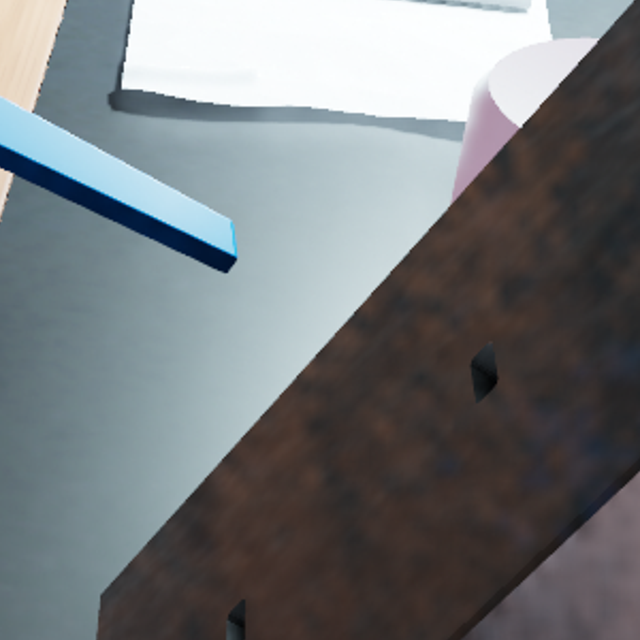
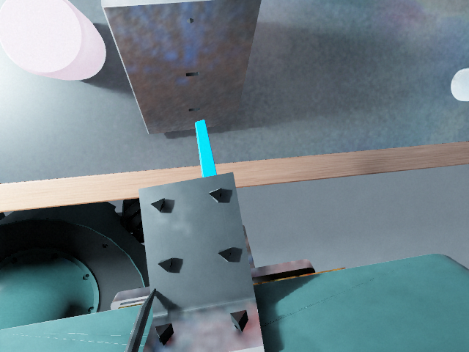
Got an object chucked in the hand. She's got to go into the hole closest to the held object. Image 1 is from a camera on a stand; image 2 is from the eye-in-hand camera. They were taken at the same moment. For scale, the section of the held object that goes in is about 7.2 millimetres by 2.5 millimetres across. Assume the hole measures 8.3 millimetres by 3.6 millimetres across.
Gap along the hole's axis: 29.7 mm
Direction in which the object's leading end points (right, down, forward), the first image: [0.86, 0.39, 0.32]
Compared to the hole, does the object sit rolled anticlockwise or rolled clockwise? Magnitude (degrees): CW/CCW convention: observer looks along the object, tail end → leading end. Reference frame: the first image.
9° clockwise
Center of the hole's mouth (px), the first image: (484, 371)
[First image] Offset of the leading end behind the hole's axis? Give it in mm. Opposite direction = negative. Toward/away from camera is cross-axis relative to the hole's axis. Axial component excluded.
1.5
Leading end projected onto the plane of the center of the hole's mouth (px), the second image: (193, 77)
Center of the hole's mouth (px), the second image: (192, 74)
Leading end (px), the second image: (199, 120)
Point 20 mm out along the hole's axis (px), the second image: (197, 103)
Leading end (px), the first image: (234, 250)
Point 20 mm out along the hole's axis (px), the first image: (333, 273)
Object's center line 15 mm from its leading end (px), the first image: (102, 183)
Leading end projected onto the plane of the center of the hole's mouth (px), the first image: (461, 395)
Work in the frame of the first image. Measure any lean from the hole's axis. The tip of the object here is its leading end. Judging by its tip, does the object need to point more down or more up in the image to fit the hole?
down
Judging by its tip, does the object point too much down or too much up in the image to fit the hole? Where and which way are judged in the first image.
up
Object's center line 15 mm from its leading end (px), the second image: (204, 144)
